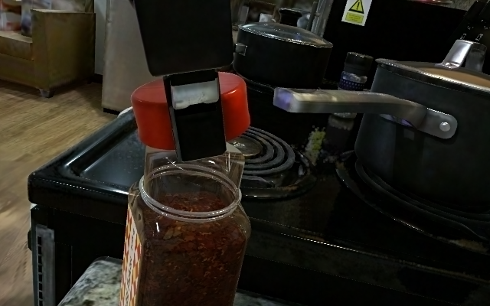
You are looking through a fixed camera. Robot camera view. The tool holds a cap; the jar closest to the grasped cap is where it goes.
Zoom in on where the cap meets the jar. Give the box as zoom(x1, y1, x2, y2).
zoom(100, 40, 300, 240)
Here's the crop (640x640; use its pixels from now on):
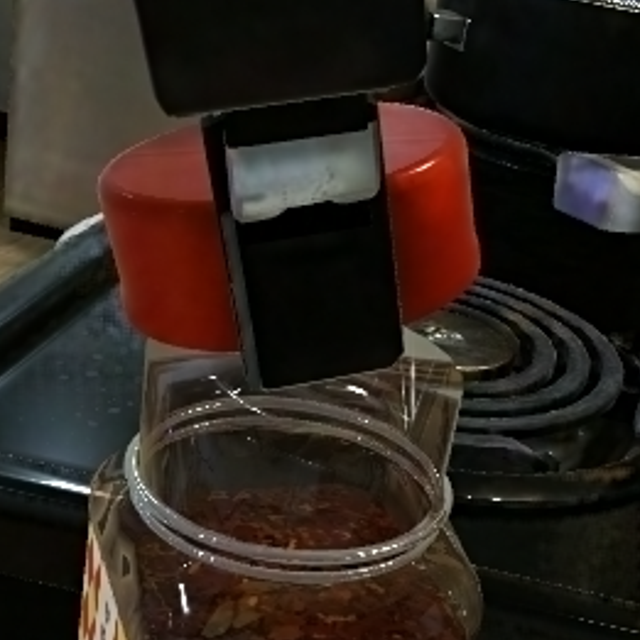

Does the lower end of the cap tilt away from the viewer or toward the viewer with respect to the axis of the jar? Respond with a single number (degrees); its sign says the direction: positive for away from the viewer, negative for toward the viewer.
3

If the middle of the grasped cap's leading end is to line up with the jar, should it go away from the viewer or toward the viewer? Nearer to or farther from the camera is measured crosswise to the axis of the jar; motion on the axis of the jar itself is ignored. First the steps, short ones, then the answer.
Lower end at (303, 280), jar at (308, 357)
Gap along the axis ≈ 11.6 mm
Pushed straight on, it lands at (294, 347)
Its miss has a component of 7.7 px away from the viewer
Scale that way ≈ 2.46 px/mm
Offset = 7.7 / 2.46 = 3.1 mm
Answer: toward

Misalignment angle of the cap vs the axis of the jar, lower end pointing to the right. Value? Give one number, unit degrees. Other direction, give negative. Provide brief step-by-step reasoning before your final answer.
Lower end at (303, 280)
10 mm back along its center line: (294, 221)
If it were straight, that would be at (312, 220)
The difference has a component of 18.1 px to the left
At about 6.52 px/mm, that's 18.1 / 6.52 = 2.8 mm
Its upper end leans asin(2.8 / 10) = 16° that way, so its lower end points to the right
Answer: 16

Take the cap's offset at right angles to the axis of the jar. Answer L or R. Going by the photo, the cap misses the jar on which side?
L

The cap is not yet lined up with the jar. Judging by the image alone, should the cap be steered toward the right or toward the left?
Toward the right
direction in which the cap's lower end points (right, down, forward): [0.09, 0.89, 0.44]
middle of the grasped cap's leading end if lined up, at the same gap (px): (318, 289)
